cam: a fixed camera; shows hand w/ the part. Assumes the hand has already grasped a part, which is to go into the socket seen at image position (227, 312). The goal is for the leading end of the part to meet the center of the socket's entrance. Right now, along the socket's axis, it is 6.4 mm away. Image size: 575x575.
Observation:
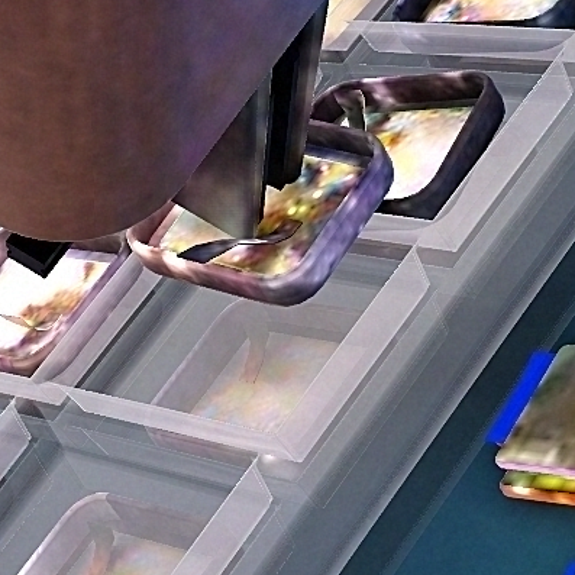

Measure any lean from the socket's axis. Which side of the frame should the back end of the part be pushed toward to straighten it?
Left

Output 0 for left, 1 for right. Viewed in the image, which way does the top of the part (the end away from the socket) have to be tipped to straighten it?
0
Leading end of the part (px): (269, 219)

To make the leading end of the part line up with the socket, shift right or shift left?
Left
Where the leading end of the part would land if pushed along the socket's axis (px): (284, 242)

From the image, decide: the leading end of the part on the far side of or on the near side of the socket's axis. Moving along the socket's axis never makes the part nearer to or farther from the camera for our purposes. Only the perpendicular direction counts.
Far side

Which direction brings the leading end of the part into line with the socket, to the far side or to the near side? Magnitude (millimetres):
Near side, 9.7 mm
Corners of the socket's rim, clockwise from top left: (188, 209), (418, 238), (273, 432), (47, 382)

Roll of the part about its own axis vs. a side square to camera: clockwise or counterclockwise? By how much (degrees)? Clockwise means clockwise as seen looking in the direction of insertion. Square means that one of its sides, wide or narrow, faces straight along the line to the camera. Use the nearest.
Counterclockwise, 34 deg

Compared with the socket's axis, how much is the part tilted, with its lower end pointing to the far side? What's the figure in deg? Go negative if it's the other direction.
9

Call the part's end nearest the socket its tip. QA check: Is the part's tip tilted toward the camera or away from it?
The tip is tilted 9° away from the camera.
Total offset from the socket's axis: 19.5 mm
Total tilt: 9 deg
